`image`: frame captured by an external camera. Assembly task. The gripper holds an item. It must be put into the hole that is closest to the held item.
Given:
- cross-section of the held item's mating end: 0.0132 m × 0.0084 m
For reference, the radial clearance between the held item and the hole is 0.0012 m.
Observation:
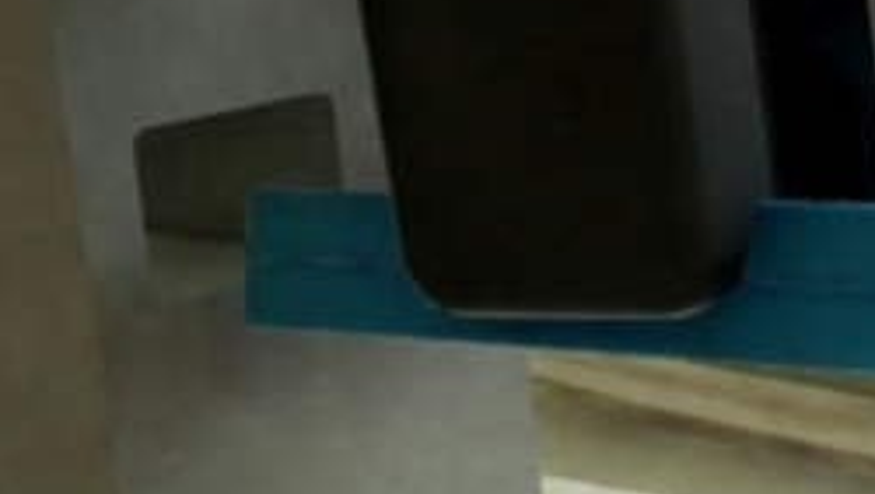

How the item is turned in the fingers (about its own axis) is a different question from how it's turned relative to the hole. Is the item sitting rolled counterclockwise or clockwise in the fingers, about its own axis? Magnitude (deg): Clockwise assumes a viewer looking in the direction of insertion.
Clockwise, 14.1°

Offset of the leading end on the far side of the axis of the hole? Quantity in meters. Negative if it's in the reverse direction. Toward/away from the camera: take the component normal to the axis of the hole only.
0.001

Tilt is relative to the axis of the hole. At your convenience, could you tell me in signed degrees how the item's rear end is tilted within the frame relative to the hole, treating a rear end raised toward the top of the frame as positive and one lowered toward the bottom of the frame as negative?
+3.4°

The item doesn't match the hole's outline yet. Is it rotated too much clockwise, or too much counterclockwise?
It's rotated too much clockwise.

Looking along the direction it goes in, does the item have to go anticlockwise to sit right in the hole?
Yes
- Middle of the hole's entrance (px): (245, 196)
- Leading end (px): (325, 260)
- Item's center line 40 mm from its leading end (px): (838, 278)
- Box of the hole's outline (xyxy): [130, 89, 351, 309]
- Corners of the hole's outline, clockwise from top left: (130, 131), (331, 89), (351, 255), (155, 309)
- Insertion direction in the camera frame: [-0.76, -0.12, 0.64]
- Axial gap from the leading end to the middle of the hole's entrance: 0.006 m
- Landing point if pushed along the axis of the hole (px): (258, 252)
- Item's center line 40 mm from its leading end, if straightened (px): (834, 324)
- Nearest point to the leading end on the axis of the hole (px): (313, 203)
